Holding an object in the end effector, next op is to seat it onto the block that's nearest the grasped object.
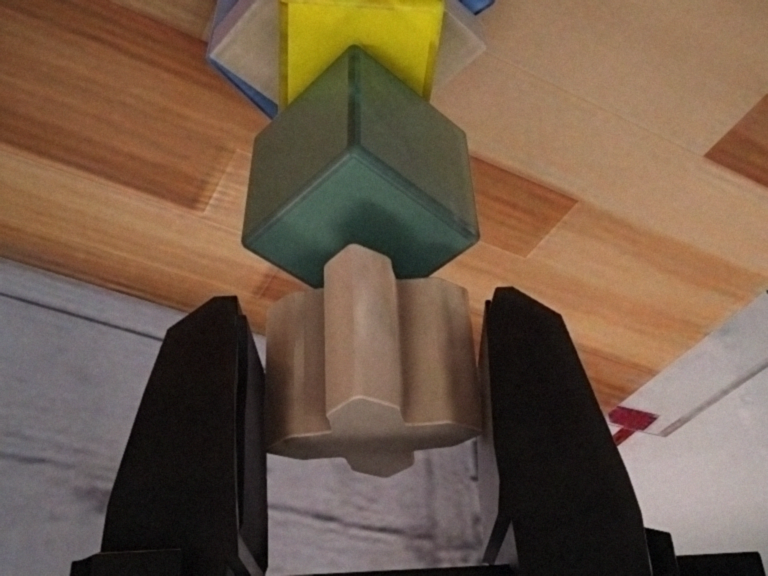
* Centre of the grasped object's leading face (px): [367, 299]
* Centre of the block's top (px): [361, 245]
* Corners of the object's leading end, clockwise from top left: [264, 309], [351, 240], [472, 288], [379, 346]
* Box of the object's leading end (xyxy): [264, 240, 472, 346]
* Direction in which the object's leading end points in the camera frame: [-0.05, -0.86, 0.52]
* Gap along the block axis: 7.4 mm
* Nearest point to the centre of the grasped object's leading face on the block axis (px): [361, 278]
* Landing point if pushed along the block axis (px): [366, 266]
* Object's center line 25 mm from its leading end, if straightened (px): [369, 428]

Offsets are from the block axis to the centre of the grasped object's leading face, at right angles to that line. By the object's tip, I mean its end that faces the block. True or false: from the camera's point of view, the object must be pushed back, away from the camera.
False

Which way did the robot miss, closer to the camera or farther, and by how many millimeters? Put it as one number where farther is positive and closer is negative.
+5.1 mm

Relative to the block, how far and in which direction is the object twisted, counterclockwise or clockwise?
It's twisted 6° counterclockwise.

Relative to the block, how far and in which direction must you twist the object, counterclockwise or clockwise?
Twist it 6° clockwise.

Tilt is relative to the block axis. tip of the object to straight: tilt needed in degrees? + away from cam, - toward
+11°

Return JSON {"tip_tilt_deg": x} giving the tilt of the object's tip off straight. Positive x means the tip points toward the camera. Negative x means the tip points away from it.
{"tip_tilt_deg": 11}

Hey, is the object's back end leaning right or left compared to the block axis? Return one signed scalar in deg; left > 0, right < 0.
-1

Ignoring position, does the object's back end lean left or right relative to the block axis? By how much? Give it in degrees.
Right, 1 degree
